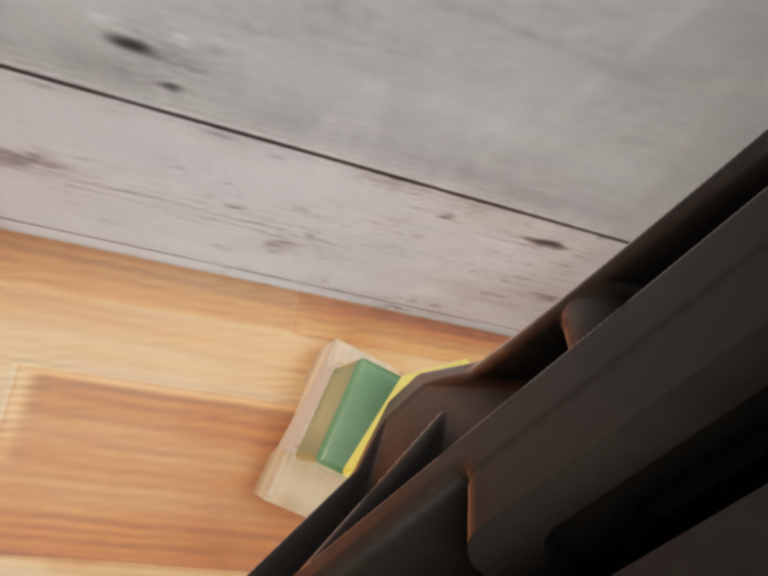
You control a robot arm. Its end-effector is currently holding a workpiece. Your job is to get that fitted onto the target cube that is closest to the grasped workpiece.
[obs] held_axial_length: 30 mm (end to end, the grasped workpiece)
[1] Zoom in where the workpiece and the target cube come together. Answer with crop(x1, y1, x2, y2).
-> crop(220, 226, 570, 576)
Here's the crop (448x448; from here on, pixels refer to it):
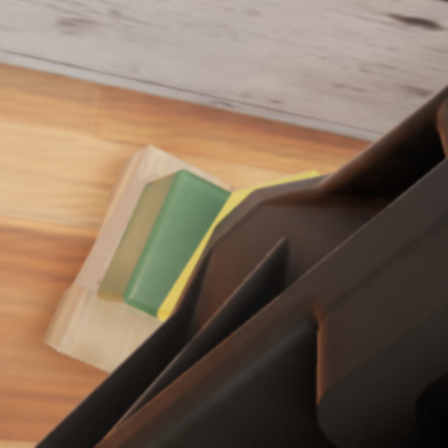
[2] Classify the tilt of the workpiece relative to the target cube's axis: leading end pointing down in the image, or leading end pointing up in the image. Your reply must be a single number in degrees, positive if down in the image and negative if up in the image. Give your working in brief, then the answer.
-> Leading end at [250, 293]
10 mm back along its center line: [276, 293]
If it were straight, that would be at [271, 295]
The difference has a component of 2.5 px up in the image
At about 5.73 px/mm, that's 2.5 / 5.73 = 0.4 mm
Its tail end leans asin(0.4 / 10) = 2° that way, so its leading end points down in the image
Answer: 2
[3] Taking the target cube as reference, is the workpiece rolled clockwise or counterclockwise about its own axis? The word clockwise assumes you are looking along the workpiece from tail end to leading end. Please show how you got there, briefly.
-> Across its leading end, its midline runs from [212, 361] to [286, 231]
Matched to the target cube, that would run from [224, 368] to [274, 224]
So it's rolled about 12° clockwise
Answer: Clockwise
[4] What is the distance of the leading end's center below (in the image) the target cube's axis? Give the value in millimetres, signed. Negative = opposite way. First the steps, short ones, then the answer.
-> Leading end at [250, 293], target cube at [213, 260]
Gap along the axis ≈ 10.5 mm
Pushed straight on, it lands at [231, 291]
Its miss has a component of 30.1 px down in the image
Scale that way ≈ 5.03 px/mm
Offset = 30.1 / 5.03 = 6.0 mm
Answer: 6.0
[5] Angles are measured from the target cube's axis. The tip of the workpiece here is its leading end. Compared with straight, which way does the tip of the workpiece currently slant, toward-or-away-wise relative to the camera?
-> Toward the camera
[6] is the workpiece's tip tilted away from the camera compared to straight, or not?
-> no
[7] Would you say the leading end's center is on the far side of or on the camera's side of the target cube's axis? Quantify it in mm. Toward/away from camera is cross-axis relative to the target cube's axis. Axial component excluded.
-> 4.1 mm to the far side
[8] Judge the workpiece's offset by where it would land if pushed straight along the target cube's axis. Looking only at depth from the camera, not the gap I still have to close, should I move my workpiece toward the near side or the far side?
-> Toward the near side.
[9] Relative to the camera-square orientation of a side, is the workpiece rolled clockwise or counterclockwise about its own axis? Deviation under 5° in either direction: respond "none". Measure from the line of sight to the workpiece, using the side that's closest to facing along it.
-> Clockwise
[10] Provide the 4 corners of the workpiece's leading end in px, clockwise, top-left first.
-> [233, 188], [336, 273], [268, 404], [153, 316]
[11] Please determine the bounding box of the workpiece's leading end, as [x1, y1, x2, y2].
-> [153, 188, 336, 404]
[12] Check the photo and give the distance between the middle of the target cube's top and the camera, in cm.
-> 16.3 cm
